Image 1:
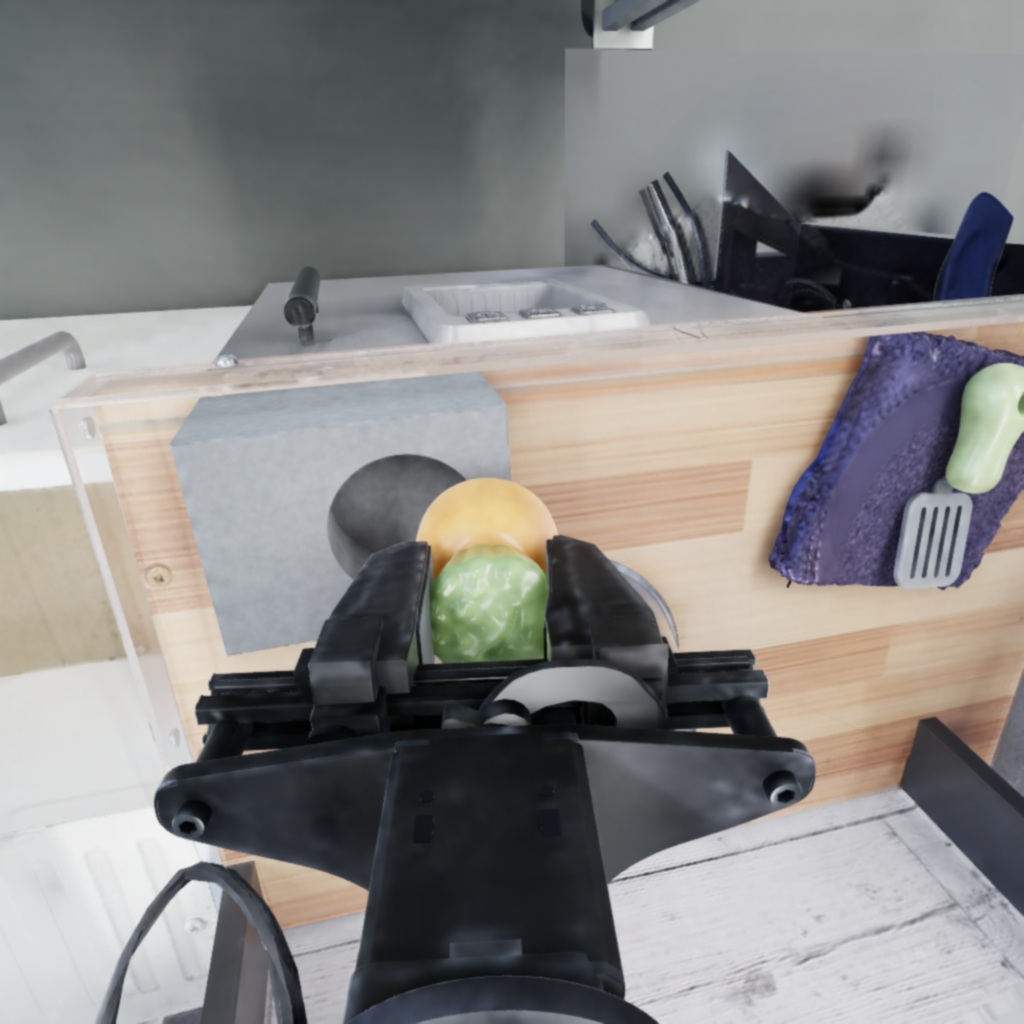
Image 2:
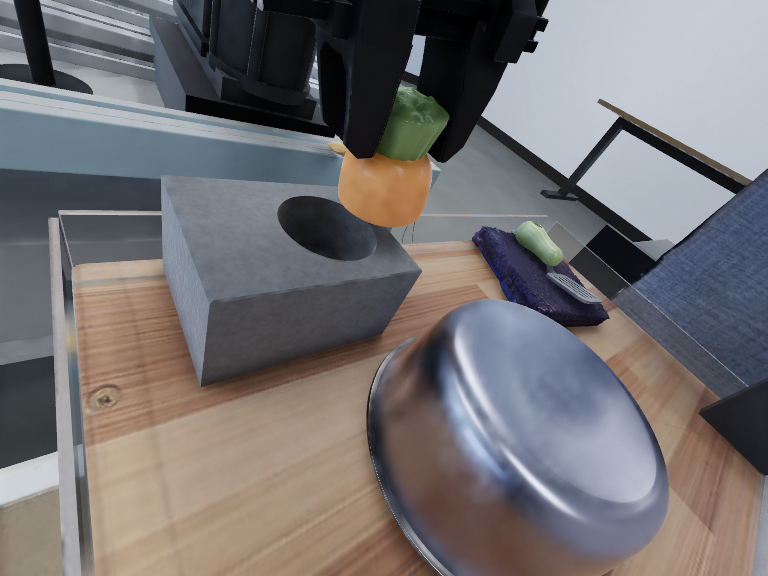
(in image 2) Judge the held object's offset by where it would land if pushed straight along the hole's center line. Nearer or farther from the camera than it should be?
farther
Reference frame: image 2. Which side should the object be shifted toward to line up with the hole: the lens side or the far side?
the lens side
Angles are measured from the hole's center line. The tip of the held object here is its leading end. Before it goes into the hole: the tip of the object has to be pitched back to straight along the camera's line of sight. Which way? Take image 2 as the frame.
Toward the lens
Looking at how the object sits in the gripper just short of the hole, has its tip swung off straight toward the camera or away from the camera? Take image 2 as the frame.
Its tip has swung 6.5° away from the camera.
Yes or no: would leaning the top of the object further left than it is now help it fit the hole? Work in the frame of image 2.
no
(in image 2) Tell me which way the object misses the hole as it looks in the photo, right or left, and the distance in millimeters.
Right, 16 millimeters
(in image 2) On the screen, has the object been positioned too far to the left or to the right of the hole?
It has been positioned too far to the right.
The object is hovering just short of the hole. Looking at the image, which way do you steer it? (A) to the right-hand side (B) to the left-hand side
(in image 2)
B
